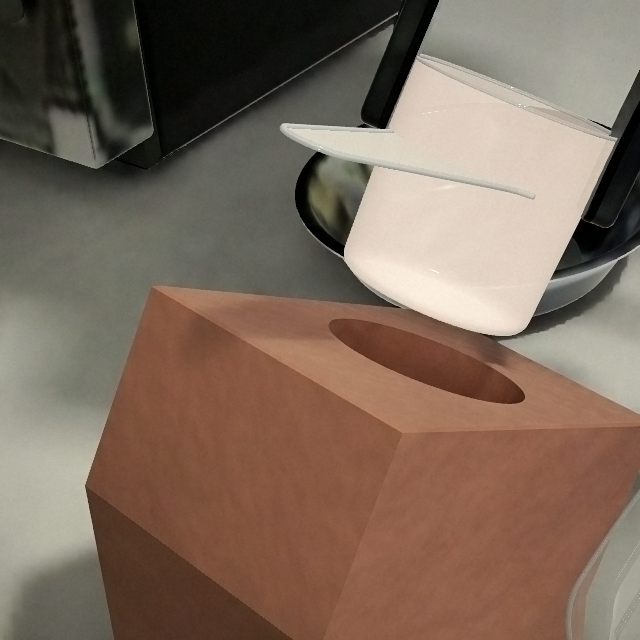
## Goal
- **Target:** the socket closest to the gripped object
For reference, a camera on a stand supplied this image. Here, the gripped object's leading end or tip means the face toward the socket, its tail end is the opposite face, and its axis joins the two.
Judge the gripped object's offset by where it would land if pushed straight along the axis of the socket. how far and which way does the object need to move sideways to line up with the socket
4 mm right
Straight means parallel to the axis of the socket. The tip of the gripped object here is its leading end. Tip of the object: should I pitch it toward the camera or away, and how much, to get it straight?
Toward, 2°
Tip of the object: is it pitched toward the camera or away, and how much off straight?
Away, 2°
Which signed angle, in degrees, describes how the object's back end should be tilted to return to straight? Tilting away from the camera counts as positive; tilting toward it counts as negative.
+2°
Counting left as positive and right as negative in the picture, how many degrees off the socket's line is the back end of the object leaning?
-2°
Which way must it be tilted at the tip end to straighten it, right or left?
right
